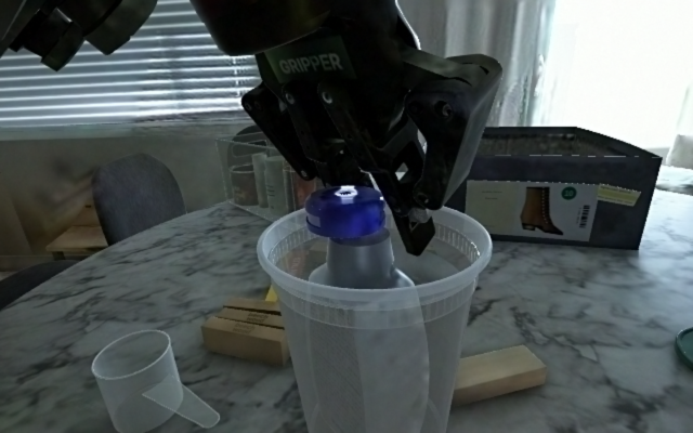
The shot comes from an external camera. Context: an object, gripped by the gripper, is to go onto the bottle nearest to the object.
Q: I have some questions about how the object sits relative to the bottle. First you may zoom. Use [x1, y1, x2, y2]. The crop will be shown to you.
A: [270, 160, 410, 300]
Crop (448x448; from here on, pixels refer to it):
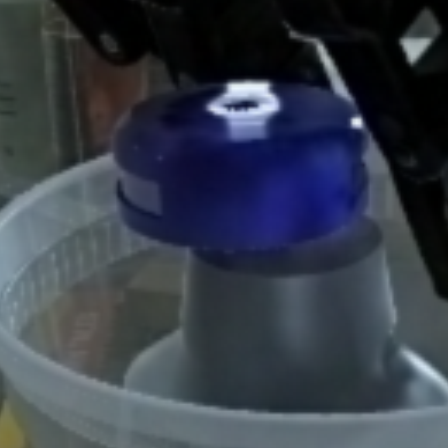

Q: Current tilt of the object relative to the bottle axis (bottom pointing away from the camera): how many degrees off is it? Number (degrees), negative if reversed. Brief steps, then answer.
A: Bottom at (242, 201)
10 mm back along its center line: (240, 141)
If it were straight, that would be at (239, 142)
The difference has a component of 0.4 px away from the camera
At about 2.04 px/mm, that's 0.4 / 2.04 = 0.2 mm
Its rear end leans asin(0.2 / 10) = 1° that way, so its bottom points towards the camera
So: -1

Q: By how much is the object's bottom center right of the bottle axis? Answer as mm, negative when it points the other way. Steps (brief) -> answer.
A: Bottom at (242, 201), bottle at (284, 234)
Gap along the axis ≈ 3.4 mm
Pushed straight on, it lands at (243, 221)
Its miss has a component of 40.0 px left
Scale that way ≈ 6.32 px/mm
Offset = 40.0 / 6.32 = 6.3 mm
So: -6.3

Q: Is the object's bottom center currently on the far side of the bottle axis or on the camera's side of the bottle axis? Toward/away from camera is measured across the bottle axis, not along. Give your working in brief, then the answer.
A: Bottom at (242, 201), bottle at (284, 234)
Gap along the axis ≈ 3.4 mm
Pushed straight on, it lands at (243, 221)
Its miss has a component of 14.2 px away from the camera
Scale that way ≈ 2.47 px/mm
Offset = 14.2 / 2.47 = 5.7 mm
So: far side

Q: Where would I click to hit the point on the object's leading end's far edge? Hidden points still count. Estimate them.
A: (243, 161)

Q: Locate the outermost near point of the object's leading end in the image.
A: (242, 251)

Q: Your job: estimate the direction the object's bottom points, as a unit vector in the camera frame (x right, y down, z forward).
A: [0.04, 0.94, 0.33]
